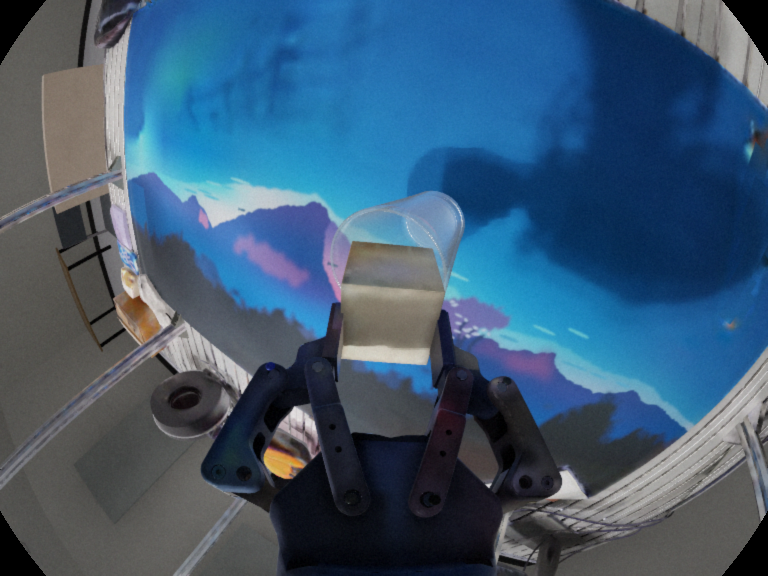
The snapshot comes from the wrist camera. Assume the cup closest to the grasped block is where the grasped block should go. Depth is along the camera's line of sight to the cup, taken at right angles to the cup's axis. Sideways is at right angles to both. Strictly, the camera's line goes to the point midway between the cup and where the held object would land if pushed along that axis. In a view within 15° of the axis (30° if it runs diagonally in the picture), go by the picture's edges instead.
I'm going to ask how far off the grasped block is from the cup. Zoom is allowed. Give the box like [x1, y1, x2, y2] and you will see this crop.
[270, 90, 520, 340]
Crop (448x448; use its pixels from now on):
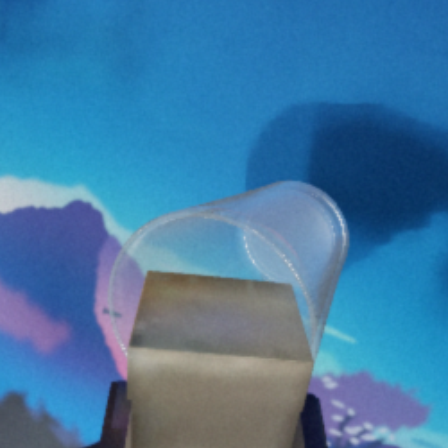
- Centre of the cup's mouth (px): (204, 324)
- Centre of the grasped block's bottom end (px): (212, 339)
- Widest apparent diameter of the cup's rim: 218 px
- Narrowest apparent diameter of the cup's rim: 180 px
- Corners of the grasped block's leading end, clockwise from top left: (147, 269), (292, 283), (269, 400), (141, 389)
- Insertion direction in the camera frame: [0.41, -0.45, 0.79]
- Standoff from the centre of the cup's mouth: 13 mm
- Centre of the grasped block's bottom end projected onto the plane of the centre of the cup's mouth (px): (226, 324)
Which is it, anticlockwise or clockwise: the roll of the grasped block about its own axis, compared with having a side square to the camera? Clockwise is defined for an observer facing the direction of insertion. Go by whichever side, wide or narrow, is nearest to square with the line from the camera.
Clockwise
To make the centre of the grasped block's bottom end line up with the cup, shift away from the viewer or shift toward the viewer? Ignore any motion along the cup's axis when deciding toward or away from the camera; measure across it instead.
Away
